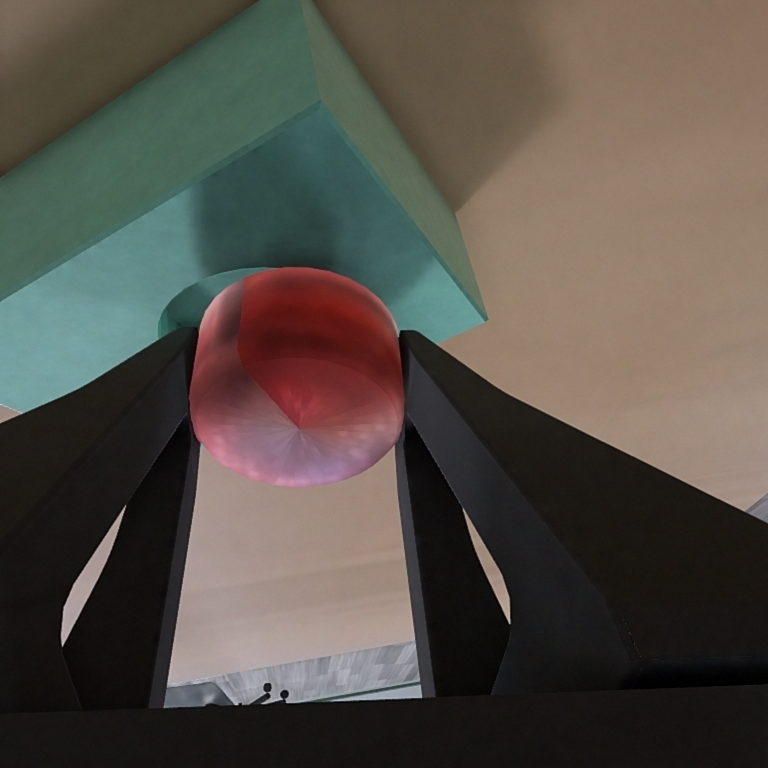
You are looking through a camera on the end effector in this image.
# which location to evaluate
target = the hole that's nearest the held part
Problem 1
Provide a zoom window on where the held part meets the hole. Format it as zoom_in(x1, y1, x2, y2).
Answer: zoom_in(80, 40, 550, 510)
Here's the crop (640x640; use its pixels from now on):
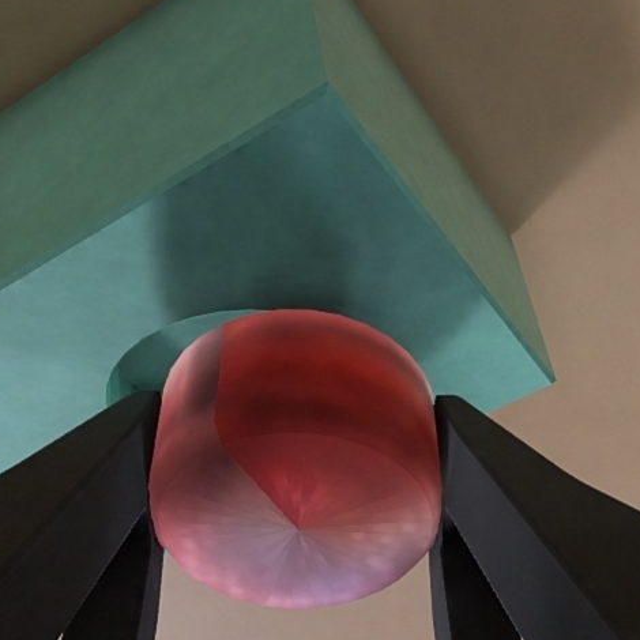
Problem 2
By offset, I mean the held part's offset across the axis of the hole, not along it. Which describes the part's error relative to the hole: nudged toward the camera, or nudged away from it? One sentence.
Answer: It's nudged toward the camera.
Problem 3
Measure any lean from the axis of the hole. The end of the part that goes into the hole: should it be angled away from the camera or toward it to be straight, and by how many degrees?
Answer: Toward the camera, 11°
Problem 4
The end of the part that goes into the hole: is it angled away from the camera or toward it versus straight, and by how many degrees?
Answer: Away from the camera, 11°
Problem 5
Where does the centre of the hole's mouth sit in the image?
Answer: [244, 399]
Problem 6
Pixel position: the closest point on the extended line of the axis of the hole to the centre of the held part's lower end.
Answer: [250, 452]
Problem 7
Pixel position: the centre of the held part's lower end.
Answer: [300, 418]
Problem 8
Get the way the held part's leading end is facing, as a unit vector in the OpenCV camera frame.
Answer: [-0.07, -0.73, 0.68]
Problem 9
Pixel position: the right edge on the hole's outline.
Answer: [377, 384]
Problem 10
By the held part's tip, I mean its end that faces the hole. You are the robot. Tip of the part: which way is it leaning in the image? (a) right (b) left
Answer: a
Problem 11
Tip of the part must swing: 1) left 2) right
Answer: 1
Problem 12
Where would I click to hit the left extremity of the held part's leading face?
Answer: [161, 423]
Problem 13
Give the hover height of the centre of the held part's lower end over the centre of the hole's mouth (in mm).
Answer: 8.2
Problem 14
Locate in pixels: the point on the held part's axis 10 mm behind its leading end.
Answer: [300, 480]
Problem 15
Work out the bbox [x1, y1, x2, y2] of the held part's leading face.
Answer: [162, 310, 433, 506]
